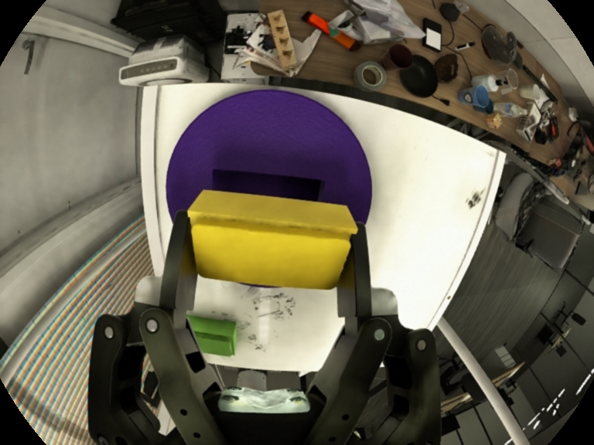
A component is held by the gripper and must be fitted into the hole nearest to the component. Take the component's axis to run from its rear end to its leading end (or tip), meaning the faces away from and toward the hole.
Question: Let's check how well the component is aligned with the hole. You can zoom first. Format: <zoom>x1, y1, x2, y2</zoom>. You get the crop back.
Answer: <zoom>150, 100, 390, 340</zoom>
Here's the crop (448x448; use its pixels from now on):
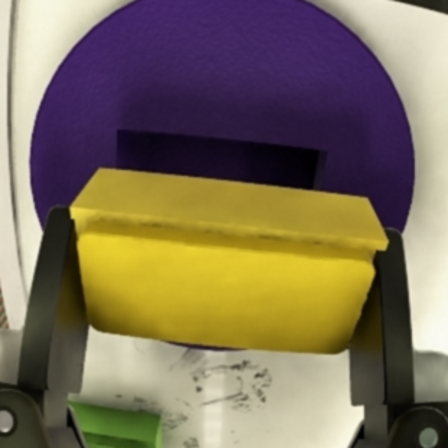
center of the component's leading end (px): (227, 239)
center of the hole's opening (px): (216, 191)
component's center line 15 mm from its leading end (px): (223, 276)
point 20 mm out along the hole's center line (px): (211, 214)
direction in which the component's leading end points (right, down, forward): [-0.04, -0.52, 0.85]
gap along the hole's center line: 34.9 mm
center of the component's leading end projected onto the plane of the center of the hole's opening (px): (232, 193)
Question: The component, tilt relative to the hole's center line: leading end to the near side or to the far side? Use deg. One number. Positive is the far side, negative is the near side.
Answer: -8
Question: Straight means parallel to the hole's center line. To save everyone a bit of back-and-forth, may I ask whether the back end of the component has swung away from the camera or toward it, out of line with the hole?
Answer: Away
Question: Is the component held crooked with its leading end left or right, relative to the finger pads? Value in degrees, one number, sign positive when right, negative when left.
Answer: 1
